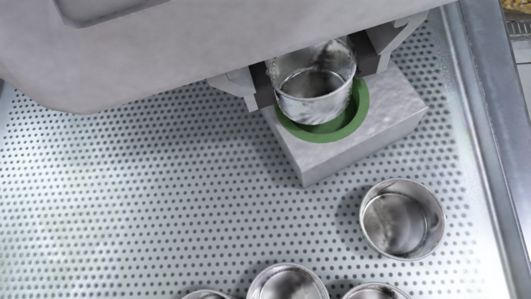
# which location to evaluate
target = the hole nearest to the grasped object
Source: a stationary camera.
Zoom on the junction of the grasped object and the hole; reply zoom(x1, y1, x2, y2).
zoom(220, 10, 390, 180)
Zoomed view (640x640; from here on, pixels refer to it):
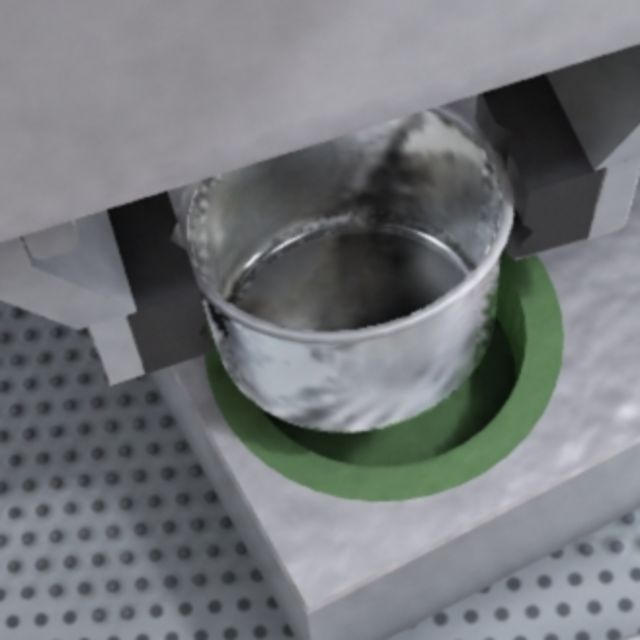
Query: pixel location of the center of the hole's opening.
(380, 335)
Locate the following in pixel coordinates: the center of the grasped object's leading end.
(353, 323)
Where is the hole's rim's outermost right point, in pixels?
(526, 331)
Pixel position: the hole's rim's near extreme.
(381, 467)
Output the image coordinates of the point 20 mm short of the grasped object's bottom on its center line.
(342, 226)
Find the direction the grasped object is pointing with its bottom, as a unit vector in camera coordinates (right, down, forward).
[0.18, 0.50, 0.84]
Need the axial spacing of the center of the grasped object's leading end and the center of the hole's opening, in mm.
5.8 mm
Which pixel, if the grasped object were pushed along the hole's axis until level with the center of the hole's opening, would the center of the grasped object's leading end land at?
(354, 342)
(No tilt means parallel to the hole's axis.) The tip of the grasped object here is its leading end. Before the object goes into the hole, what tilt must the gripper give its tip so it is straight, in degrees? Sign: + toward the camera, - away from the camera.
-11°
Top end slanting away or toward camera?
away
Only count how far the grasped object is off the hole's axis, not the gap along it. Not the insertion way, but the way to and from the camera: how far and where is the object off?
1.1 mm too close to the camera
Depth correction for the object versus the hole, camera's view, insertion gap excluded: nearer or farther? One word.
farther
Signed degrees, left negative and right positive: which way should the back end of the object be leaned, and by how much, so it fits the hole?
+3°
